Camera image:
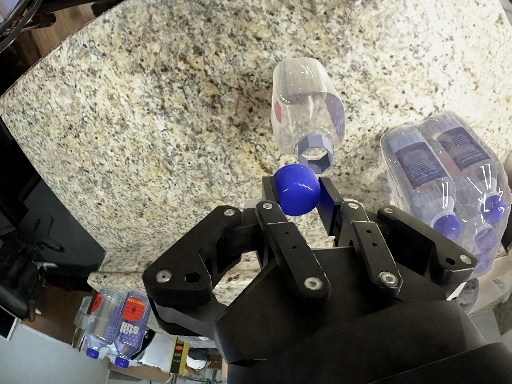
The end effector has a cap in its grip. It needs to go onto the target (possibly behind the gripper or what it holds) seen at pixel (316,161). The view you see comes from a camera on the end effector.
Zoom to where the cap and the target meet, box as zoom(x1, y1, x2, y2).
zoom(220, 100, 350, 230)
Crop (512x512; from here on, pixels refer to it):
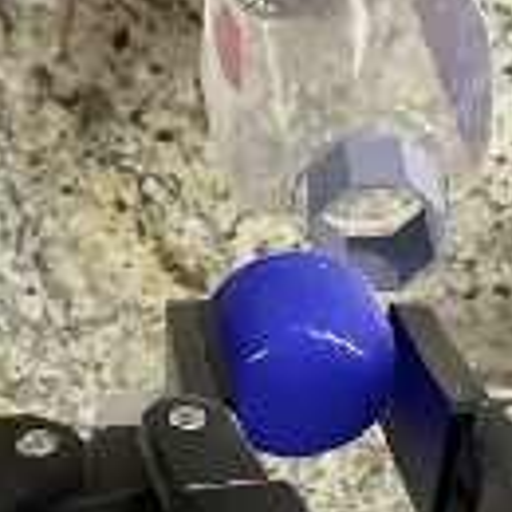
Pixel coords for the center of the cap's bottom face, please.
(288, 320)
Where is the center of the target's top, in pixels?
(378, 240)
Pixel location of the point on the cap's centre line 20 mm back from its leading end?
(306, 402)
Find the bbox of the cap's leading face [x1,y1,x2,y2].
[198, 246, 377, 386]
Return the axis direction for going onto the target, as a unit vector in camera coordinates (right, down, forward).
[0.08, -0.68, 0.73]
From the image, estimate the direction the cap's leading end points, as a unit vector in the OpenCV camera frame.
[-0.04, -0.67, 0.74]
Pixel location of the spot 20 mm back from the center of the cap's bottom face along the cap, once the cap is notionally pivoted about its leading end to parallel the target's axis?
(292, 403)
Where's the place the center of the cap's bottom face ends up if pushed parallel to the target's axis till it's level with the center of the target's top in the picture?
(285, 257)
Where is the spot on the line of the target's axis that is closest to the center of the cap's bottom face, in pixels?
(388, 303)
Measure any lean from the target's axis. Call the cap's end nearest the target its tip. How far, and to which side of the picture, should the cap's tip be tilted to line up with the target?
6.5° to the right
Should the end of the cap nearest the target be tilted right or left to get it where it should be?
right
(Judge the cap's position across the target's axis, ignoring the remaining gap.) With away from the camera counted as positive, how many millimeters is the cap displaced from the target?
1.5 mm
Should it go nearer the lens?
Yes
